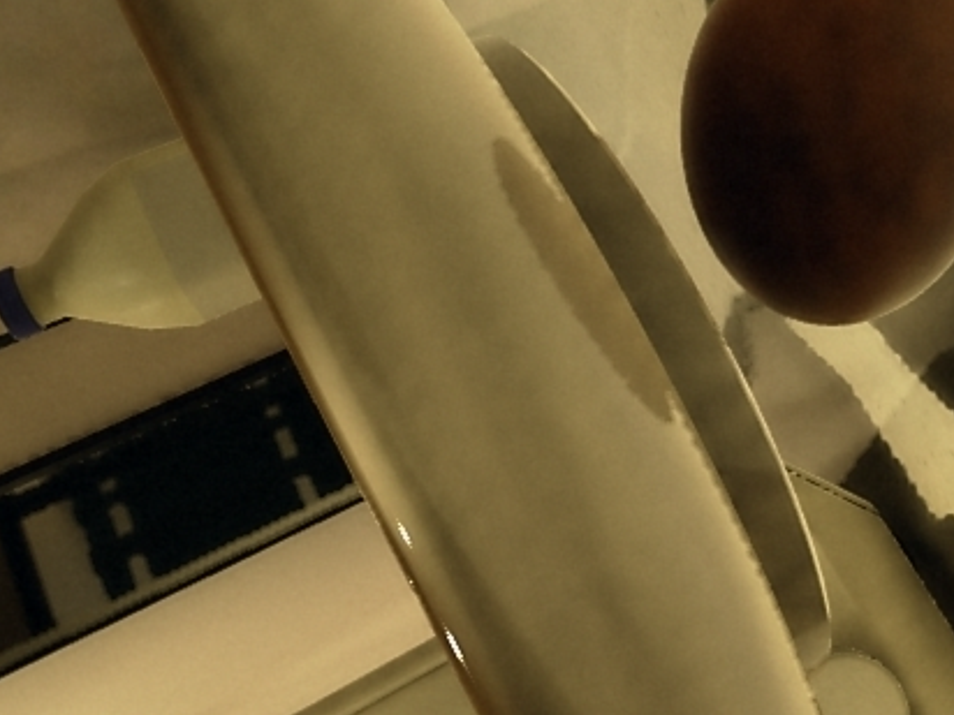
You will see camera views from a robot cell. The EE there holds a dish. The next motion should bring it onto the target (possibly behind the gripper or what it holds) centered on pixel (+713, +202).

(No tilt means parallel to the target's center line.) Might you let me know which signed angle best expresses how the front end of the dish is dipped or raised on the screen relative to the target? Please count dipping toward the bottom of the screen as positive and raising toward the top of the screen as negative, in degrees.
-2°
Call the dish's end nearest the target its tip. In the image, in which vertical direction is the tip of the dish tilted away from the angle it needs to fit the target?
Up
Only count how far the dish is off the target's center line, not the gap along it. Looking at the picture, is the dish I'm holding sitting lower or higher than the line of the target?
lower
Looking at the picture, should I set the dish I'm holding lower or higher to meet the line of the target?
higher
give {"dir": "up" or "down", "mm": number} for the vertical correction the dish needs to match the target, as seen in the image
{"dir": "up", "mm": 13.9}
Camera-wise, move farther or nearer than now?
Nearer
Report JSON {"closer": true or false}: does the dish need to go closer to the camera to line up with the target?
{"closer": true}
